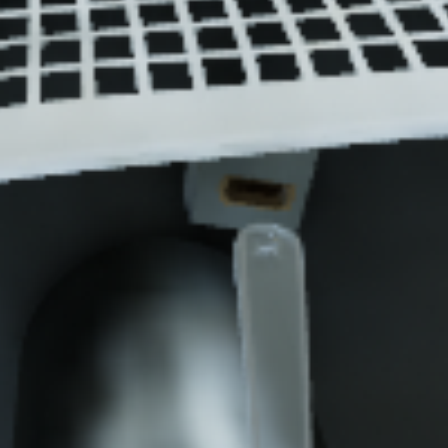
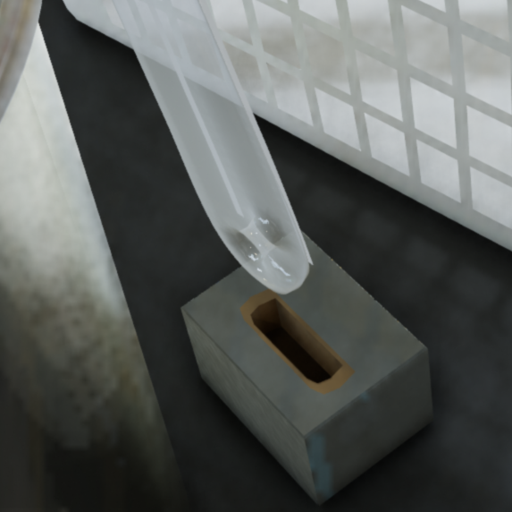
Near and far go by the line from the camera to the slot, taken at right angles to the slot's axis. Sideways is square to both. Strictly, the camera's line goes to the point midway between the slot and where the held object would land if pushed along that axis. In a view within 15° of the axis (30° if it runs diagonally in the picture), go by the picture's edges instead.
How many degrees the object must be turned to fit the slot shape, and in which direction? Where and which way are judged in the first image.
6° clockwise

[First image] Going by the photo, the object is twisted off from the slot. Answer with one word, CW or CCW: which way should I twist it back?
CW

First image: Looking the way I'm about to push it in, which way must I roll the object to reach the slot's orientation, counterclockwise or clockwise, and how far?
Clockwise, 6°.

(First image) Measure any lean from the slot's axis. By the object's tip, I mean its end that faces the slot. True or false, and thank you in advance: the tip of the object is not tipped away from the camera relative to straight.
True

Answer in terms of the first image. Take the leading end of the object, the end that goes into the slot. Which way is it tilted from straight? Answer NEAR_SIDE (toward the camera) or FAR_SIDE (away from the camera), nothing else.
NEAR_SIDE

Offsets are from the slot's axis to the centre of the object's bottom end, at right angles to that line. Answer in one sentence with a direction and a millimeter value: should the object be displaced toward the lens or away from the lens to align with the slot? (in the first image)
It should be displaced 1.8 mm toward the lens.

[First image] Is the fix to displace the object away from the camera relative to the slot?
No

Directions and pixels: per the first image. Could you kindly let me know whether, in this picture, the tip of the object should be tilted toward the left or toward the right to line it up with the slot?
The tip should be tilted toward the left.

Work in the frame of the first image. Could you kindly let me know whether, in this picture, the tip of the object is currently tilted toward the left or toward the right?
The tip is tilted toward the right.
